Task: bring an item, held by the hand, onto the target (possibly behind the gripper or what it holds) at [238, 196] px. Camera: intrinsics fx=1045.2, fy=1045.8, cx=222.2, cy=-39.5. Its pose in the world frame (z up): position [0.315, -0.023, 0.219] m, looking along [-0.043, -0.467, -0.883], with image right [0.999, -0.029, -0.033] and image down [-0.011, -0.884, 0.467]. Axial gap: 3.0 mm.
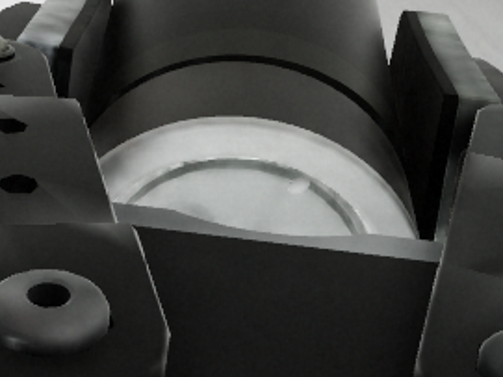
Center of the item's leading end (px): [236, 217]
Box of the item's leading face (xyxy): [64, 62, 410, 355]
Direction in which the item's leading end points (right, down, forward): [0.04, -0.36, 0.93]
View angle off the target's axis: 41°
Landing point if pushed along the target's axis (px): [236, 200]
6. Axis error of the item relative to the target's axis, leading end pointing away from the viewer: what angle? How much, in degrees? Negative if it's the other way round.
7
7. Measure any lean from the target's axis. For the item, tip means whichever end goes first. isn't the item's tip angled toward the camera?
no
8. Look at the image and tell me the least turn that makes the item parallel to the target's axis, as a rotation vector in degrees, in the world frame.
[7, 0, 0]
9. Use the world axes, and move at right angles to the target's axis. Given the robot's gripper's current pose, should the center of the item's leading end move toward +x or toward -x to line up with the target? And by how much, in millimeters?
0.2 mm +x
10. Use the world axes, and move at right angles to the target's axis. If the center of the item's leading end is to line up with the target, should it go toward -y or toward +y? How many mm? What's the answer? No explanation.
0.5 mm +y
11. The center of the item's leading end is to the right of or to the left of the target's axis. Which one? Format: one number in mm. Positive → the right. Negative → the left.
-0.2
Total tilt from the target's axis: 7°
